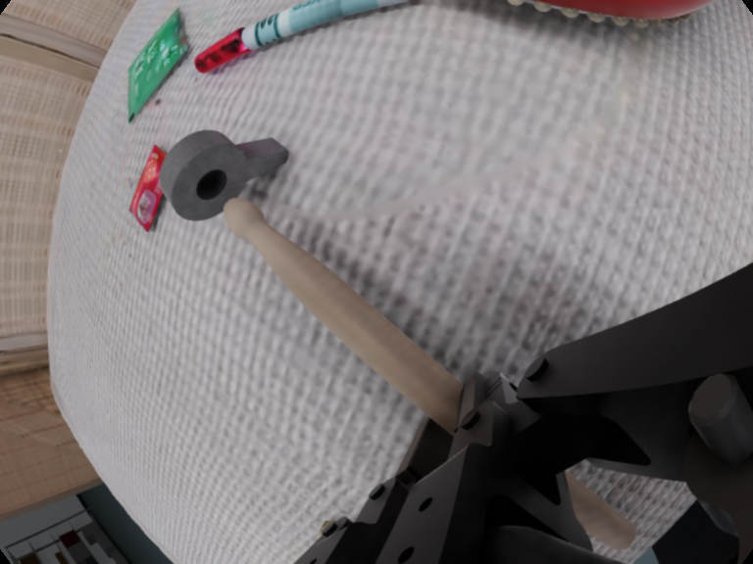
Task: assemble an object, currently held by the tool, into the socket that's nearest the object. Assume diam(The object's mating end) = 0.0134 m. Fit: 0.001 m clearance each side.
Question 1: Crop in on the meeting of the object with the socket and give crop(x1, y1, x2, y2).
crop(180, 110, 340, 270)
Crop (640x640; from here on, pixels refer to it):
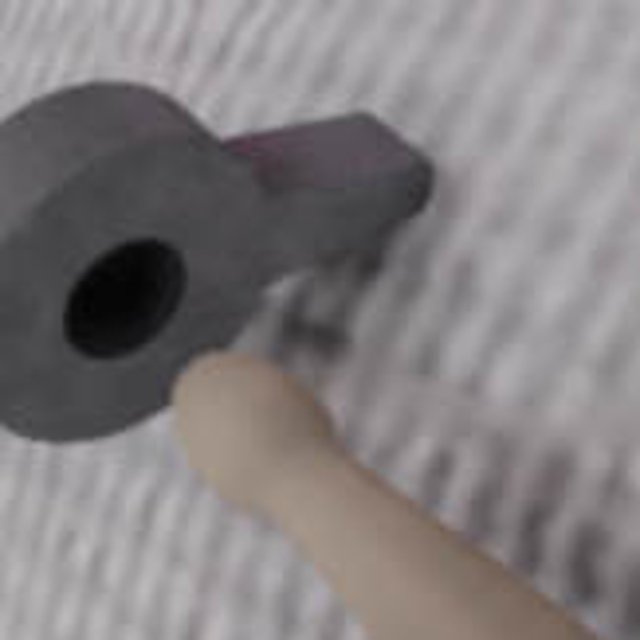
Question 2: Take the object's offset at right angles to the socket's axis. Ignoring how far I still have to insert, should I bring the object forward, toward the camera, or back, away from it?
I should bring it back.
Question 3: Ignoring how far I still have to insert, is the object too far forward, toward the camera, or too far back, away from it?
It's too far forward.
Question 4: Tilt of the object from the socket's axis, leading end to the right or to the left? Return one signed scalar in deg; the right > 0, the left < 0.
-3
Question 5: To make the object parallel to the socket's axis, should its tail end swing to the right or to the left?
left
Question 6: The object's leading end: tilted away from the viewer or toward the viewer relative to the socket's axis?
toward
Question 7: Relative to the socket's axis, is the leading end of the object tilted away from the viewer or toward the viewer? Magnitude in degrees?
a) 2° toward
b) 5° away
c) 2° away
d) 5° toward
d
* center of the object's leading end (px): (195, 375)
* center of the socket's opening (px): (126, 300)
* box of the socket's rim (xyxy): [64, 238, 186, 359]
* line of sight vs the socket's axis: 44°
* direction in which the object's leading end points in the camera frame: [-0.75, -0.65, 0.12]
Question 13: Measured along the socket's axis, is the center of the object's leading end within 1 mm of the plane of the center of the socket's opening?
no
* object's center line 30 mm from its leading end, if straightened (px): (370, 567)
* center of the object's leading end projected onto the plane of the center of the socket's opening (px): (112, 281)
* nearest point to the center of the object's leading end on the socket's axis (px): (209, 394)
